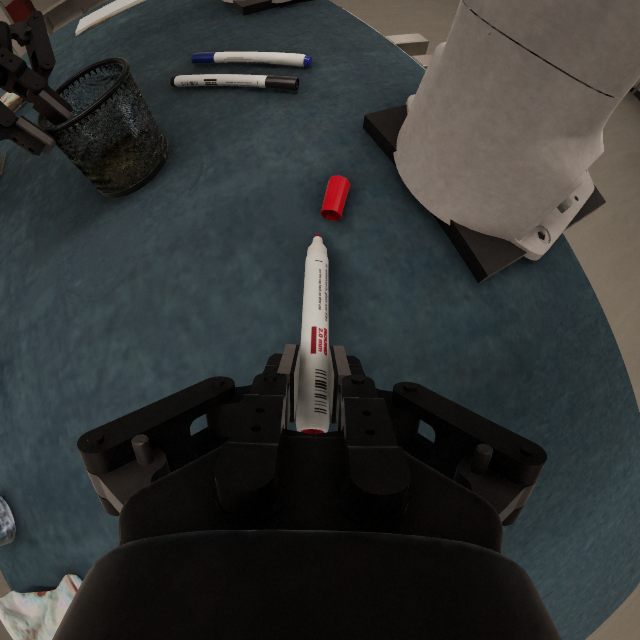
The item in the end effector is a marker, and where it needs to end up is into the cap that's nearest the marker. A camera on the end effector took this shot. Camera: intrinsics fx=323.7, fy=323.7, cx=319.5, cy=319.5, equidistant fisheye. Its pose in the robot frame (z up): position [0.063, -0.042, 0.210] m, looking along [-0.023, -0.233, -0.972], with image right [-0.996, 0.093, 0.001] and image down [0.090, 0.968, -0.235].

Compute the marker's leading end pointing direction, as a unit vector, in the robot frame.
[-0.10, -0.92, -0.37]
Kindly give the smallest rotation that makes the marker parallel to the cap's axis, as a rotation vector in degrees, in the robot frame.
[-21, 7, -12]
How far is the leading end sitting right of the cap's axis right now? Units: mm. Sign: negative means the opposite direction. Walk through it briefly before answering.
Leading end at [317, 234], cap at [330, 215]
Gap along the axis ≈ 19.0 mm
Pushed straight in, it lands at [323, 212]
Its miss has a component of 7.4 px left
Scale that way ≈ 1.39 px/mm
Offset = 7.4 / 1.39 = 5.3 mm
=> -5.3
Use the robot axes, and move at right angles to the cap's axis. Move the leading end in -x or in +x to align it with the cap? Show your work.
Move right ≈ 5.3 mm, along [-0.94, 0.32, -0.12]
Move away from the camera ≈ 1.6 mm, along [0.11, -0.04, -0.99]
x: 5.3 × -0.94 + 1.6 × 0.11 = -4.8 mm
=> -x
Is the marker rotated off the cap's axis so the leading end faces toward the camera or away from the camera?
away
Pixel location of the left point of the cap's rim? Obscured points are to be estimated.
[321, 212]
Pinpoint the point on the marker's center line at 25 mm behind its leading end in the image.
[317, 259]
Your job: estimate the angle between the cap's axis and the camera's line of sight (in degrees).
58
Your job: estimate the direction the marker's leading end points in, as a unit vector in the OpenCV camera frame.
[0.01, -0.82, 0.58]
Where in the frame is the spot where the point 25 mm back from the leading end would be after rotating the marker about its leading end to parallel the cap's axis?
[309, 266]
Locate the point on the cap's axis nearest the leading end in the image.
[324, 237]
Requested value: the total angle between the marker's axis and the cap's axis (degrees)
25
